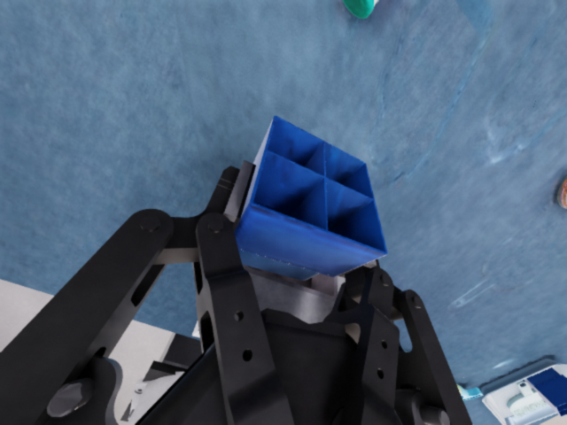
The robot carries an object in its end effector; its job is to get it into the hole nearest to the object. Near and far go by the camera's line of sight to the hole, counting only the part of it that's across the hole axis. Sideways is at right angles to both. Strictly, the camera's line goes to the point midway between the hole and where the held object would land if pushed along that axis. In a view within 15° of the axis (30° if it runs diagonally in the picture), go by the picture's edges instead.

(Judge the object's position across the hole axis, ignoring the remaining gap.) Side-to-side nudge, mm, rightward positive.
17 mm
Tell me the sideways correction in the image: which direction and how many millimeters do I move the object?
Right, 17 mm
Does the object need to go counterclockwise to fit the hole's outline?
No
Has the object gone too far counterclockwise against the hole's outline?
Yes
